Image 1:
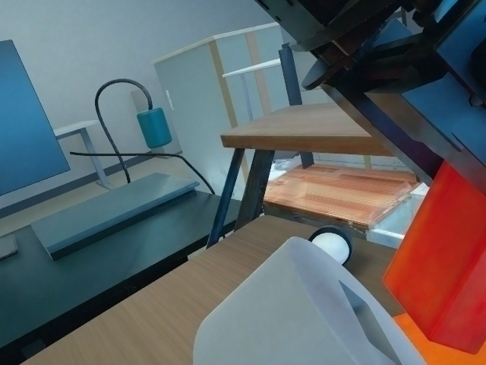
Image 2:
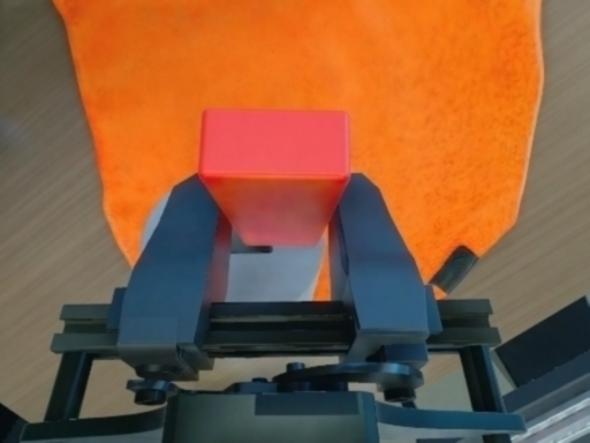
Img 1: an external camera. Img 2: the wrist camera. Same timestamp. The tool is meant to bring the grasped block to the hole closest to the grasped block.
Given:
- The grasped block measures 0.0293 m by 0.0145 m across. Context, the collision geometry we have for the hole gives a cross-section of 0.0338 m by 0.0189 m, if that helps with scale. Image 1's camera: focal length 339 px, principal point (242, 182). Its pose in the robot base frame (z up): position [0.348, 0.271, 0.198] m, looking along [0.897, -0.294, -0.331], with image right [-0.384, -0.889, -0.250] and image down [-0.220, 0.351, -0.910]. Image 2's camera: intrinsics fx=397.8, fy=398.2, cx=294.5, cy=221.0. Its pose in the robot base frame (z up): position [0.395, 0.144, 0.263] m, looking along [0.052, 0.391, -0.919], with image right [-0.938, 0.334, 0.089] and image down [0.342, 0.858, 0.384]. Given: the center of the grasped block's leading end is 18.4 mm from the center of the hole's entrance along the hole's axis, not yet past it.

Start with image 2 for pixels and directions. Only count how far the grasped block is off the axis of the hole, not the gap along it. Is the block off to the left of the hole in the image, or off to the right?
It's off to the right.
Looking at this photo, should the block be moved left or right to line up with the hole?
It should be moved left.
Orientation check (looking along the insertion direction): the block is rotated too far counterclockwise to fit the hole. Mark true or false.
False
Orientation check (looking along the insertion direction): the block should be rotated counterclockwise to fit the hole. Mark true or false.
True
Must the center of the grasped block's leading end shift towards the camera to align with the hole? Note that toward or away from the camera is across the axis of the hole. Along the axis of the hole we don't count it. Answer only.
no
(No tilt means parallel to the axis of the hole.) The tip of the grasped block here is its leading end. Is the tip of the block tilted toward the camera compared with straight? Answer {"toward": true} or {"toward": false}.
{"toward": false}
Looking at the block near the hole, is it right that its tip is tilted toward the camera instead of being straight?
No
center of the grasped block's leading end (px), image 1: (422, 314)
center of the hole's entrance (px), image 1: (368, 320)
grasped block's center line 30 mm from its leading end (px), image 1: (472, 224)
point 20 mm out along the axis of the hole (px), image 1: (410, 285)
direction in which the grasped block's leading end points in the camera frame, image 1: [-0.34, 0.91, 0.23]
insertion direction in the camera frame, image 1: [-0.67, 0.70, 0.22]
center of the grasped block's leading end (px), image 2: (281, 228)
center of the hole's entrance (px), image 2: (234, 235)
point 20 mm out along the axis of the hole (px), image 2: (232, 209)
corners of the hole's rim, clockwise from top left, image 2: (198, 218), (271, 217), (272, 253), (194, 254)
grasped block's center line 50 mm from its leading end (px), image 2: (279, 194)
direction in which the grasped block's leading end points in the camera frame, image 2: [-0.02, 0.21, 0.98]
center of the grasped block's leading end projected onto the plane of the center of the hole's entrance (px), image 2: (279, 251)
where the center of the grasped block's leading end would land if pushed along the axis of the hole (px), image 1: (374, 351)
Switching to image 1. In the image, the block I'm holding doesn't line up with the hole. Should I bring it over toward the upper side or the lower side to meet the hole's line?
upper
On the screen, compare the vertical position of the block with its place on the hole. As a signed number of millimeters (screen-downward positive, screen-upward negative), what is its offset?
+8 mm
